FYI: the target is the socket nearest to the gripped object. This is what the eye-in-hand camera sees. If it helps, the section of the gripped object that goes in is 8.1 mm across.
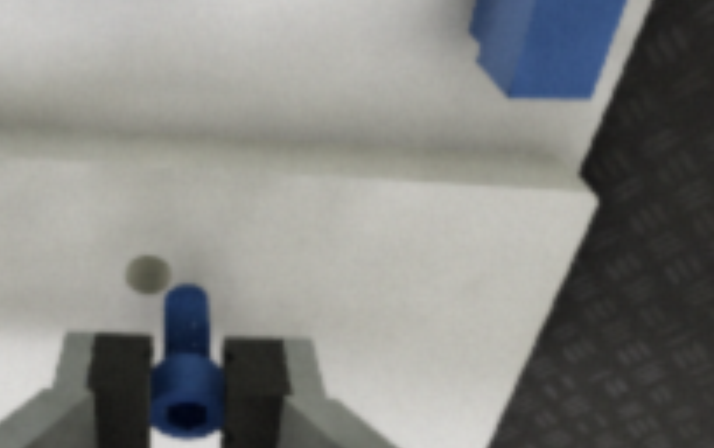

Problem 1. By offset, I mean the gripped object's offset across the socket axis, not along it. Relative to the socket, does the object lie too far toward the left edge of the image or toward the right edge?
It lies too far toward the right edge.
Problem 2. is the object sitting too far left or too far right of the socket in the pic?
too far right
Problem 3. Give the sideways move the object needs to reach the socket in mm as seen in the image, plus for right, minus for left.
-7 mm
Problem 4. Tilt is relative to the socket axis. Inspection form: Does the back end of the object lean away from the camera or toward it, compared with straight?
The back end leans 5° away from the camera.
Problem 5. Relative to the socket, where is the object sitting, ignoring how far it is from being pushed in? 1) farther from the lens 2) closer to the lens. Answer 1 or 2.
1
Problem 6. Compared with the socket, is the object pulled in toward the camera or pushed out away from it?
Pushed out
